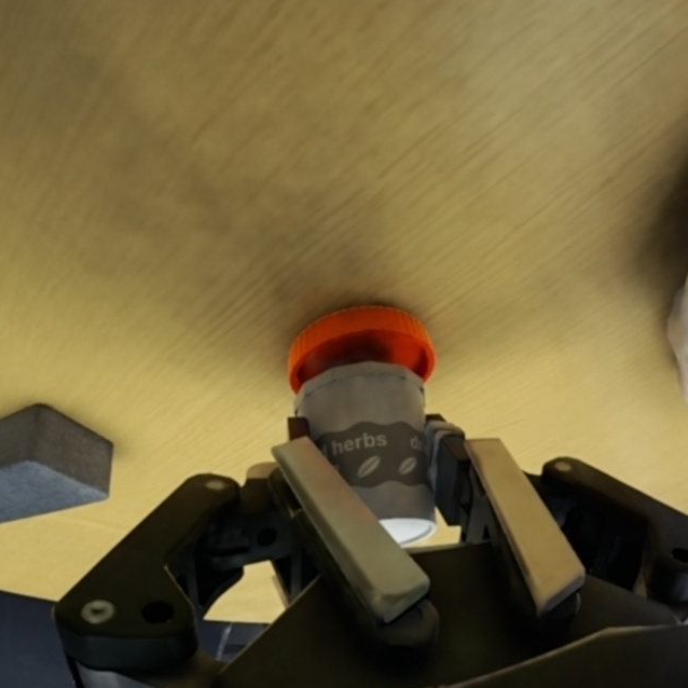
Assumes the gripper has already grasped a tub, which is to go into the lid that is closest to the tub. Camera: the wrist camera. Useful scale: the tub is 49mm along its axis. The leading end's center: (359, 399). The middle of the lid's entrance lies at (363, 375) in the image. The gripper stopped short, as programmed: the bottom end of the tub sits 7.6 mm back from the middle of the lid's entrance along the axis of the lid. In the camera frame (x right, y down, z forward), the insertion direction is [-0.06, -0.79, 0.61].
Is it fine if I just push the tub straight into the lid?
Not yet. Shift the tub 2.7 mm right and 2.9 mm toward the camera. Then push it straight in.
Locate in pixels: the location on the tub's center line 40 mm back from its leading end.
(374, 509)
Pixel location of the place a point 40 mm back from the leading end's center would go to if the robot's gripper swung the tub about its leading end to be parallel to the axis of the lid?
(376, 509)
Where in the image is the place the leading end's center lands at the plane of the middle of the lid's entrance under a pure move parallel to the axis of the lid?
(356, 380)
